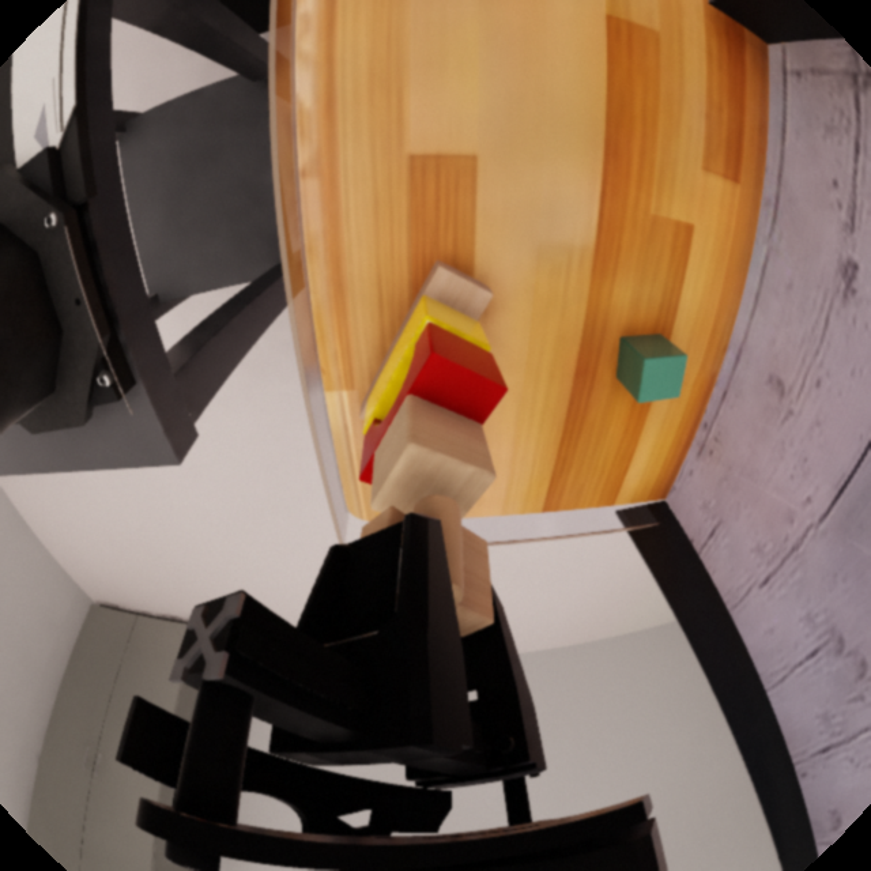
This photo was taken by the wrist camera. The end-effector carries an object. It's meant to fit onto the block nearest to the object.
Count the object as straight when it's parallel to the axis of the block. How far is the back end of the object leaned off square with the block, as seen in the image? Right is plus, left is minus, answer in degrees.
-5°
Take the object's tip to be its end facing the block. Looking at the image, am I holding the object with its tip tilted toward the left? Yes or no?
No
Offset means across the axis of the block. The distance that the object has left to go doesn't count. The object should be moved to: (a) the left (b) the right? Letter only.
b
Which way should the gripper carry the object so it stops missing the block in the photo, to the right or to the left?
It should carry it to the right.
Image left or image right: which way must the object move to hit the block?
Image right
